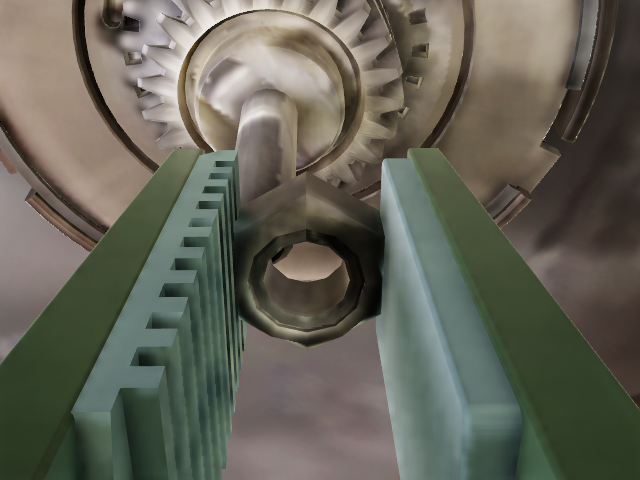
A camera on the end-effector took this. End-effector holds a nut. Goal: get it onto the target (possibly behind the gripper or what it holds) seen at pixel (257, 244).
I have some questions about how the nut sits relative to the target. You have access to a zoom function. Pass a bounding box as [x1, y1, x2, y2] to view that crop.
[190, 100, 470, 380]
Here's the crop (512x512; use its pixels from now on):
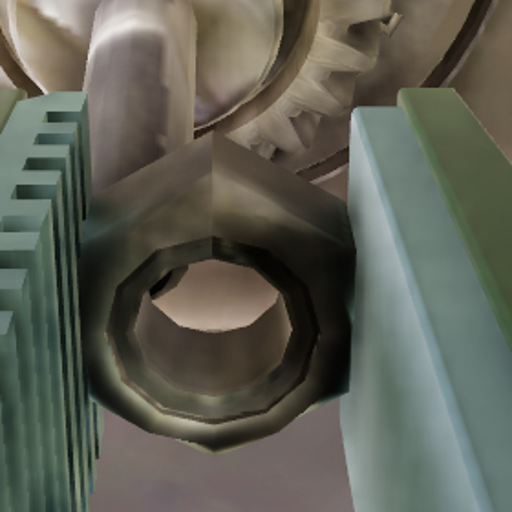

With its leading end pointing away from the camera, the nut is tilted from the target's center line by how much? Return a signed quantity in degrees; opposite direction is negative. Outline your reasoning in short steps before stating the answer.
If it were straight, the nut would be seen about 38° from end-on
It's seen about 27° from end-on
Its tail end leans 38 - 27 = 11° nearer to the camera, so its leading end points further from the camera
=> 11

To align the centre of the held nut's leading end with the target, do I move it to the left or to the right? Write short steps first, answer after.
Leading end at (213, 270), target at (122, 264)
Gap along the axis ≈ 3.0 mm
Pushed straight on, it lands at (213, 242)
Its miss has a component of 90.0 px to the right
Scale that way ≈ 14.86 px/mm
Offset = 90.0 / 14.86 = 6.1 mm
=> left

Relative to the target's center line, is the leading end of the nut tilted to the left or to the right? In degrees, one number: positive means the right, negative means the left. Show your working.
Leading end at (213, 270)
10 mm back along its center line: (212, 347)
If it were straight, that would be at (213, 376)
The difference has a component of 2.8 px to the left
At about 17.12 px/mm, that's 2.8 / 17.12 = 0.2 mm
Its tail end leans asin(0.2 / 10) = 1° that way, so its leading end points to the right
=> 1

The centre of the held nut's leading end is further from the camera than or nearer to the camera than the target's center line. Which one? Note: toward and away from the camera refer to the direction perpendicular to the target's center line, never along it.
nearer

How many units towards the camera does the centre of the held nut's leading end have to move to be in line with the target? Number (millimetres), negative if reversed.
-2.2

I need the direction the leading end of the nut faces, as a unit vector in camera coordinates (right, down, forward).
[-0.01, -0.44, 0.90]

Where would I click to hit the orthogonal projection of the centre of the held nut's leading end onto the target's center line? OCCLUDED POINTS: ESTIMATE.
(120, 292)
